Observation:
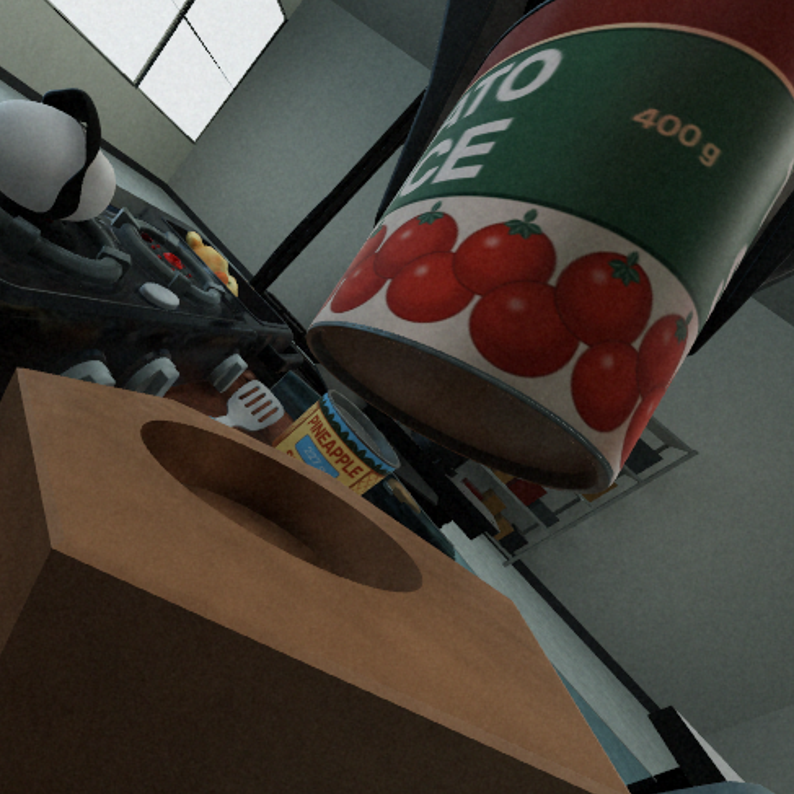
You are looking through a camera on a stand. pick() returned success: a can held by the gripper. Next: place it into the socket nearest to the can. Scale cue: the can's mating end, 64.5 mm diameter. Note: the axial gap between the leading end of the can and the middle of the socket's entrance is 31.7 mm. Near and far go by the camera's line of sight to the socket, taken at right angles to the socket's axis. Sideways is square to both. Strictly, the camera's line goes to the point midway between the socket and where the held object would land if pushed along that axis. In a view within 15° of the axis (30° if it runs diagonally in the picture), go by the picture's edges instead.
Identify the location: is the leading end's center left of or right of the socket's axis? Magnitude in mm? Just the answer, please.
Right, 21 mm

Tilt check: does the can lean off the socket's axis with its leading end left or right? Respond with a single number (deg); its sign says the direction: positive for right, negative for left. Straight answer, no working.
-5.2

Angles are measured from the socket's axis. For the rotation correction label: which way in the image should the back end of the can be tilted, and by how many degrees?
Left, 5.2°

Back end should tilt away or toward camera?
toward
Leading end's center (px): [428, 408]
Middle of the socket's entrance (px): [275, 488]
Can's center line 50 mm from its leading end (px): [539, 229]
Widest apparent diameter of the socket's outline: 321 px
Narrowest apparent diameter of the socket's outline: 75 px
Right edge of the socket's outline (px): [421, 574]
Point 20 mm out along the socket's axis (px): [314, 410]
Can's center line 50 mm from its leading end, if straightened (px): [532, 205]
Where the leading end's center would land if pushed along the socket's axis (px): [364, 533]
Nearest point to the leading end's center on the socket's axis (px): [337, 364]
